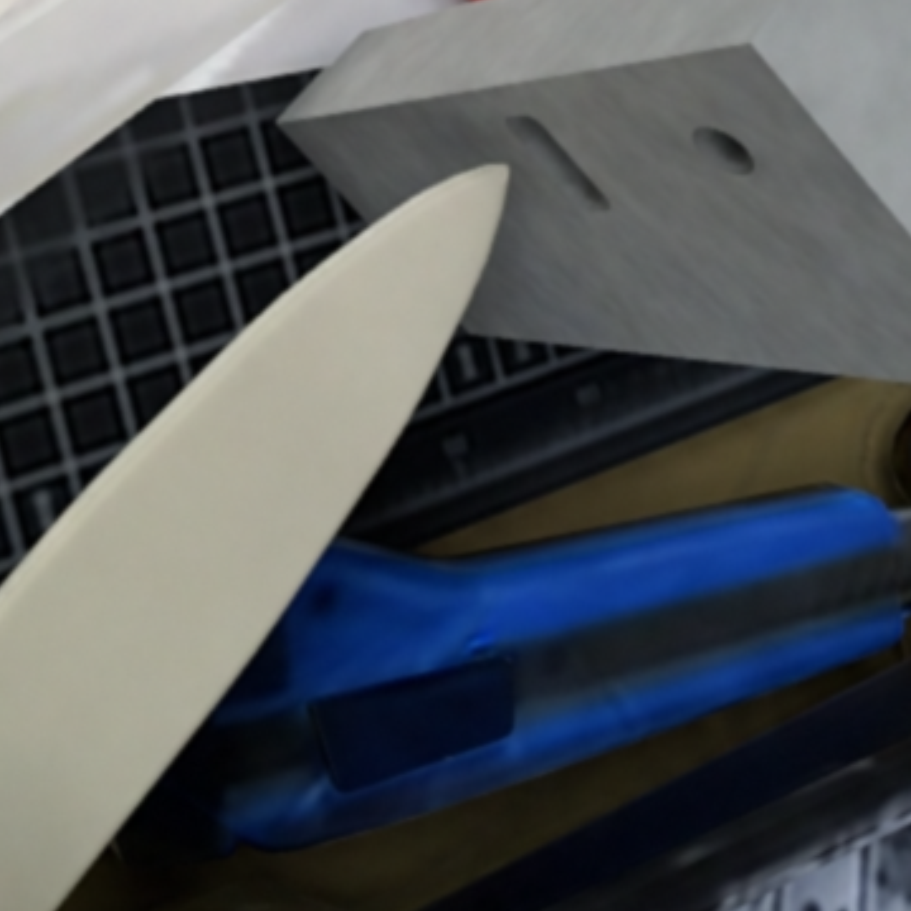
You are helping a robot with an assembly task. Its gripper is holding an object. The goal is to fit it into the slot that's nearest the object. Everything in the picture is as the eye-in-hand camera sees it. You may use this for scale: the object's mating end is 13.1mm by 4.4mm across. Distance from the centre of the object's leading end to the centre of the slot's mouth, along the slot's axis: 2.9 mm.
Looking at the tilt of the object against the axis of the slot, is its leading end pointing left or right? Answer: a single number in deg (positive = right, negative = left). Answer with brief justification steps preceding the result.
Leading end at [502, 165]
50 mm back along its center line: [229, 496]
If it were straight, that would be at [224, 493]
The difference has a component of 5.7 px right
At about 9.59 px/mm, that's 5.7 / 9.59 = 0.6 mm
Its tail end leans asin(0.6 / 50) = 1° that way, so its leading end points left
Final answer: -1
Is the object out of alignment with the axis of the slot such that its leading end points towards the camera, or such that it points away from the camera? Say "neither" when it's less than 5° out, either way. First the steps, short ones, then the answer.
If it were straight, the object would be seen about 66° from end-on
It's seen about 65° from end-on
Its tail end leans 66 - 65 = 1° towards the camera, so its leading end points away from the camera
Final answer: neither
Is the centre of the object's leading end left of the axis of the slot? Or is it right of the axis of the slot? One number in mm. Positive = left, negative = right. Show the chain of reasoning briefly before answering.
Leading end at [502, 165], slot at [558, 164]
Gap along the axis ≈ 2.9 mm
Pushed straight in, it lands at [516, 148]
Its miss has a component of 41.9 px left
Scale that way ≈ 8.88 px/mm
Offset = 41.9 / 8.88 = 4.7 mm
Final answer: 4.7
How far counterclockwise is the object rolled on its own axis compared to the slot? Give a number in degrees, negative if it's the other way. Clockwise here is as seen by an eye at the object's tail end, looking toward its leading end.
2
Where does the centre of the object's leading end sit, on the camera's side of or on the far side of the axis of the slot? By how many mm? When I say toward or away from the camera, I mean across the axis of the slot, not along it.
far side, 3.5 mm
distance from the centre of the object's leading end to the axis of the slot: 5.9 mm
